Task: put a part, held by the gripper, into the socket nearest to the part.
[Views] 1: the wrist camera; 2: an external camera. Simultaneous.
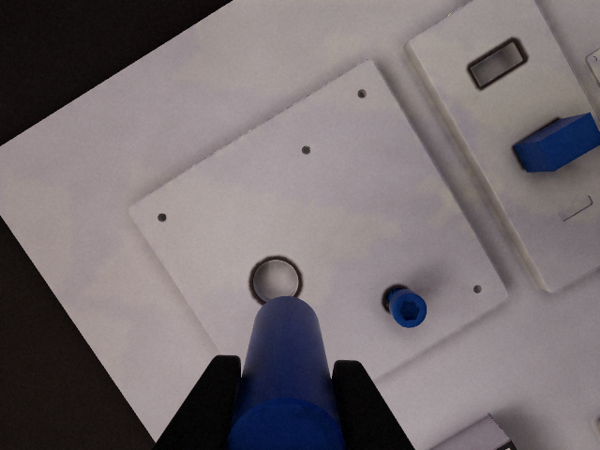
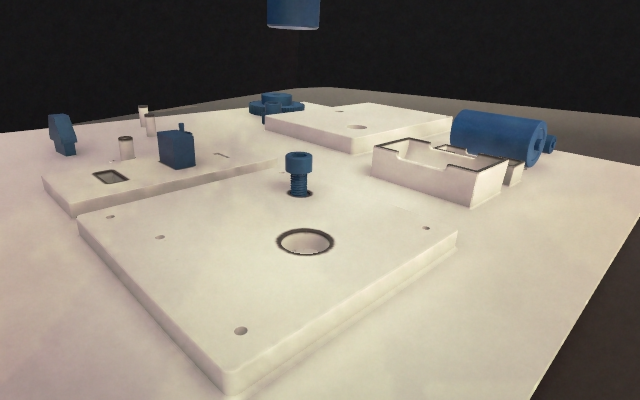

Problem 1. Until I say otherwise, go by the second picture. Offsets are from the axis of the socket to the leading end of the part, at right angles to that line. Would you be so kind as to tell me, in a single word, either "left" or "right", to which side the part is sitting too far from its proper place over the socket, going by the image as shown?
left
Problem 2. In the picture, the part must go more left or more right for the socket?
More right
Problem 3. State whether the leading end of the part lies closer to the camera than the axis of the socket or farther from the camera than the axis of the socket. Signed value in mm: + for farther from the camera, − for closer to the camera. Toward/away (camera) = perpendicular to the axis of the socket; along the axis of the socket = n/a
+3
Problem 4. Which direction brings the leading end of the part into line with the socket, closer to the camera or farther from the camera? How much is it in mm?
3 mm closer
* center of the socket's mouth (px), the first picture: (275, 282)
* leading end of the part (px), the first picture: (286, 328)
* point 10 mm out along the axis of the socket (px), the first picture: (275, 288)
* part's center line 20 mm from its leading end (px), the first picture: (286, 363)
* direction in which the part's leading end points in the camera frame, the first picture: [-0.03, -0.11, 0.99]
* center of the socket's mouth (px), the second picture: (305, 241)
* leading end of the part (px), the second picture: (293, 28)
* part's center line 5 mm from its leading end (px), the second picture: (293, 10)
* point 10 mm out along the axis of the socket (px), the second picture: (306, 216)
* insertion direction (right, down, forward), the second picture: [-0.04, 0.93, 0.38]
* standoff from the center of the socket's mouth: 72 mm
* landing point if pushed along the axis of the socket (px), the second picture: (290, 236)
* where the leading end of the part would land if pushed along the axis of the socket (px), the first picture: (286, 270)
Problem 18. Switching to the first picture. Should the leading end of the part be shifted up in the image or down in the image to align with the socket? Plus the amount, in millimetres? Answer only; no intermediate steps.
5 mm down
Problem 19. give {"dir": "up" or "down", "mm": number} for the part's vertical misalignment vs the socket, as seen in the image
{"dir": "up", "mm": 5}
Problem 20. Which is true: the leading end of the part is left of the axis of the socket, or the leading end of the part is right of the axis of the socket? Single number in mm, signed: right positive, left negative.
+4
